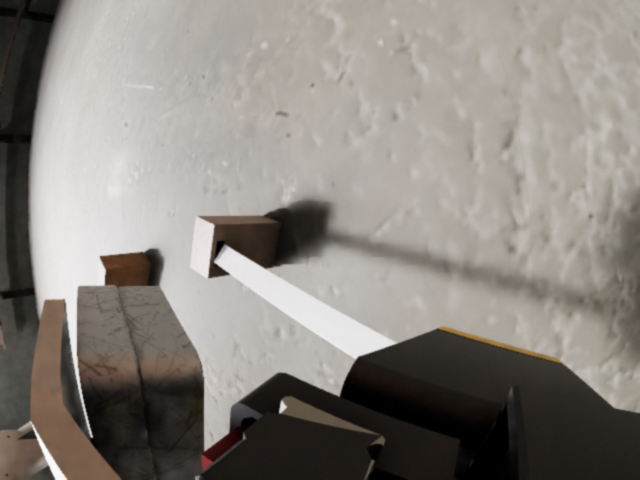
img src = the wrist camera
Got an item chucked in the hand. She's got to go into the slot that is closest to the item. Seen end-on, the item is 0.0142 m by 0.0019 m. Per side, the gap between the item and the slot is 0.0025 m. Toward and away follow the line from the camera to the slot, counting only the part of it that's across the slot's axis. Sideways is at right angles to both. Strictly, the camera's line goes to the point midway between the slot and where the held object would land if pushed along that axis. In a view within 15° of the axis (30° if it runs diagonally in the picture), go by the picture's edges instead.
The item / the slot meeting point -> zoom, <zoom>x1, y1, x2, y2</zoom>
<zoom>180, 210, 280, 310</zoom>
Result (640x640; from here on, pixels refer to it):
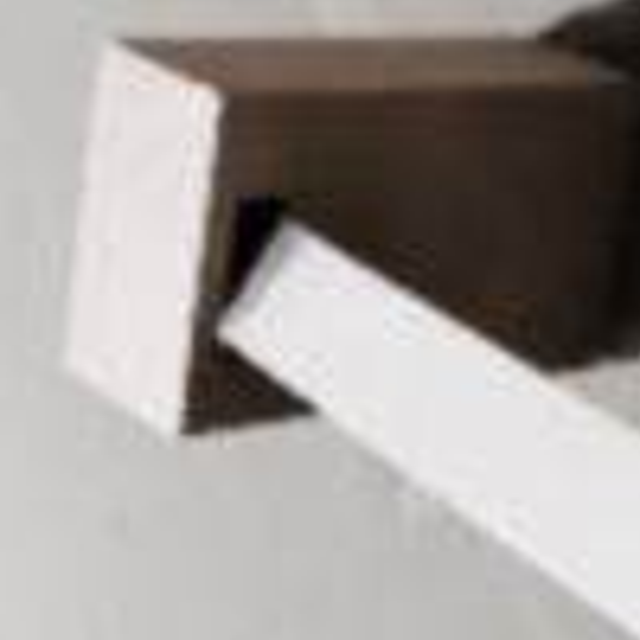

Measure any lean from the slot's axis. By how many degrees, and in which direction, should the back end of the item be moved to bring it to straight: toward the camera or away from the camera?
10°, away from the camera

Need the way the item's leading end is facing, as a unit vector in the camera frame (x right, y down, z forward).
[-0.68, -0.27, 0.68]

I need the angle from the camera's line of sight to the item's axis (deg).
33

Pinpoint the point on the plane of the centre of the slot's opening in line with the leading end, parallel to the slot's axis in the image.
(251, 276)

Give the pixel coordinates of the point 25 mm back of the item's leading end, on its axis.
(373, 357)

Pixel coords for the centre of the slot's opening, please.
(251, 282)

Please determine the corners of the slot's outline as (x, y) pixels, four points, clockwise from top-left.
(237, 198), (288, 194), (265, 363), (215, 370)

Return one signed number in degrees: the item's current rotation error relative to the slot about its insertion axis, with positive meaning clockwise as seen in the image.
28

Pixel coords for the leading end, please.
(257, 279)

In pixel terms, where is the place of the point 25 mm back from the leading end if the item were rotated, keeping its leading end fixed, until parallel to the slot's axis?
(407, 360)

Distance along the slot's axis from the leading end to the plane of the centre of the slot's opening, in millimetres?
0.9 mm
